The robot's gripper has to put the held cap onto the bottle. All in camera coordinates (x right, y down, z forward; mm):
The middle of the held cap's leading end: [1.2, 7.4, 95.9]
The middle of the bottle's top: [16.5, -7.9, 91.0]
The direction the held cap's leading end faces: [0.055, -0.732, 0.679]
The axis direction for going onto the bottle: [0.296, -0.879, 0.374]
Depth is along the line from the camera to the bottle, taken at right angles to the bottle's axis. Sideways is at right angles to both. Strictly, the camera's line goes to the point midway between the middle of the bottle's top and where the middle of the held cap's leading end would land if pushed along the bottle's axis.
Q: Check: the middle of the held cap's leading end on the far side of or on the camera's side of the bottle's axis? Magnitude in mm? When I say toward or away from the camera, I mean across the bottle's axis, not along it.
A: 10.7 mm to the far side

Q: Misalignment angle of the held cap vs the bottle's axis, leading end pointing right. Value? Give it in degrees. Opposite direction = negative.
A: -12

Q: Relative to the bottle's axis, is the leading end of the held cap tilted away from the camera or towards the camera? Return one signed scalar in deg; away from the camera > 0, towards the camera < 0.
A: 21

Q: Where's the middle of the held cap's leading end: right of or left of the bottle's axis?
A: Left
